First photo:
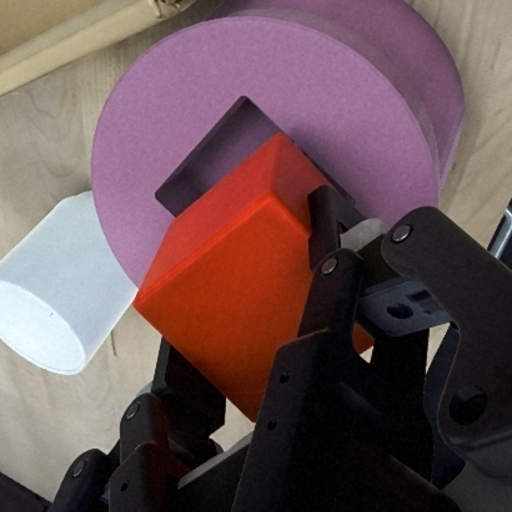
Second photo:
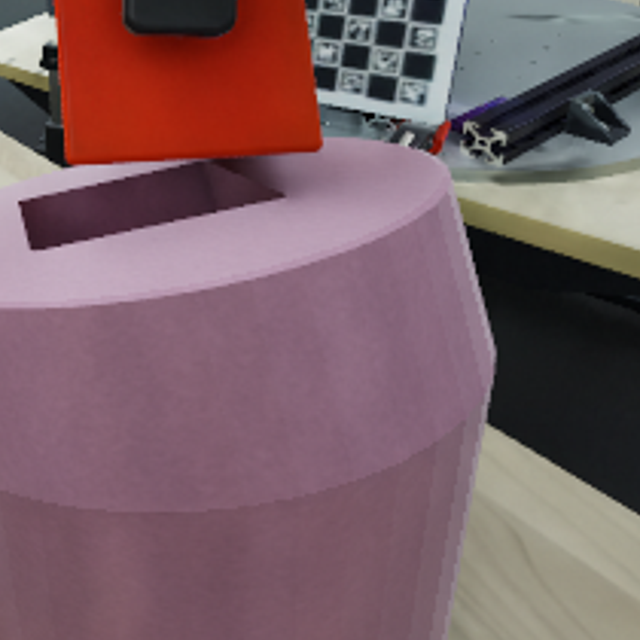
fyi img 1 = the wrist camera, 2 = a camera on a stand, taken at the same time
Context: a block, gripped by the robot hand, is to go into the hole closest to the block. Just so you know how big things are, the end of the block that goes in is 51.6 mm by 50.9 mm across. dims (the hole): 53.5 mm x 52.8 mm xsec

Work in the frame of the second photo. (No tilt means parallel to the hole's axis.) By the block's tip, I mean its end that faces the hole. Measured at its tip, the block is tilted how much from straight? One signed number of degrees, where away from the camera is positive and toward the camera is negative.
-8°
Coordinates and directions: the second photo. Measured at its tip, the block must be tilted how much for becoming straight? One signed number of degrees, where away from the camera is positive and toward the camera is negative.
+8°
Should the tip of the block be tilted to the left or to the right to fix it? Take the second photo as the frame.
The tip should be tilted to the right.
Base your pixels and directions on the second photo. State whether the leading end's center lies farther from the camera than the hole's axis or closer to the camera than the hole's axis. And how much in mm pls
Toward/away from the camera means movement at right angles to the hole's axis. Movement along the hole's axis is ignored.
Farther, 4 mm
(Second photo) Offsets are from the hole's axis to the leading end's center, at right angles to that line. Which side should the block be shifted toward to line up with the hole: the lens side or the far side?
the lens side
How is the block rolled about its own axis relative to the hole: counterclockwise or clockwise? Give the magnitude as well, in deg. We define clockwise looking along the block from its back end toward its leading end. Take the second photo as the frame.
Clockwise, 7°
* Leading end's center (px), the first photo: x=274, y=230
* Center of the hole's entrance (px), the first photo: x=250, y=198
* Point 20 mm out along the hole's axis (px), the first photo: x=232, y=220
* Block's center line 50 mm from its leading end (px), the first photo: x=263, y=311
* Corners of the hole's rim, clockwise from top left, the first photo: x=243, y=93, x=358, y=202, x=256, y=294, x=152, y=195
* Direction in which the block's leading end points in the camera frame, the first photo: [0.11, -0.32, 0.94]
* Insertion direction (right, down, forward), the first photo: [0.29, -0.29, 0.91]
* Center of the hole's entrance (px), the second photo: x=130, y=199
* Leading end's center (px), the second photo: x=174, y=155
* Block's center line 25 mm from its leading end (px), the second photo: x=163, y=53
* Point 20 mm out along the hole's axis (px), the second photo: x=110, y=118
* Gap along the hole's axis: 8 mm
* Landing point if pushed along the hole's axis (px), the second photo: x=182, y=186
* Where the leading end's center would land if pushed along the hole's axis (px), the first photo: x=280, y=221
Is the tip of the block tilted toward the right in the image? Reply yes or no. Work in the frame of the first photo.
no
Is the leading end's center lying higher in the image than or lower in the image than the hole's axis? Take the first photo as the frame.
Lower
